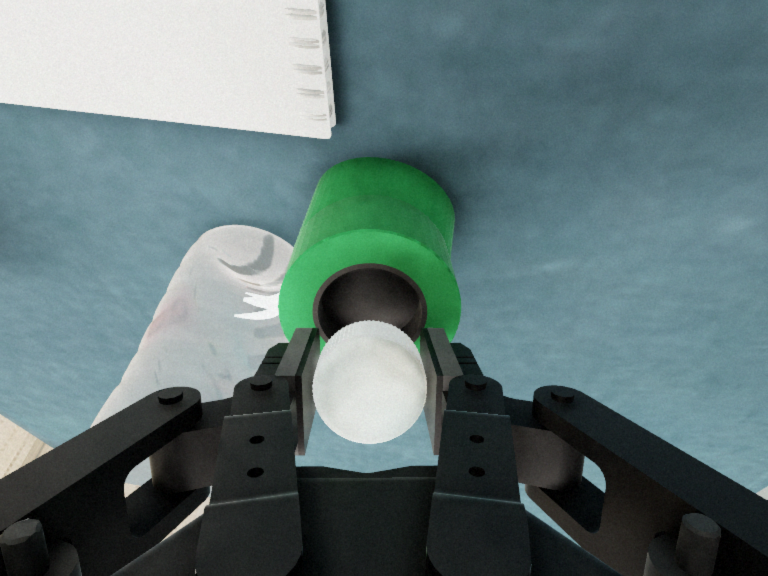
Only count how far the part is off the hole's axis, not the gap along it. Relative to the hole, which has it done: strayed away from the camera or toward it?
away

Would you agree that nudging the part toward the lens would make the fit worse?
No

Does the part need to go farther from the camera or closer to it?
Closer to the camera, by 9.4 mm.

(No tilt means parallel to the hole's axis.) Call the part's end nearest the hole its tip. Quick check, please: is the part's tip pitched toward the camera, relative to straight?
No
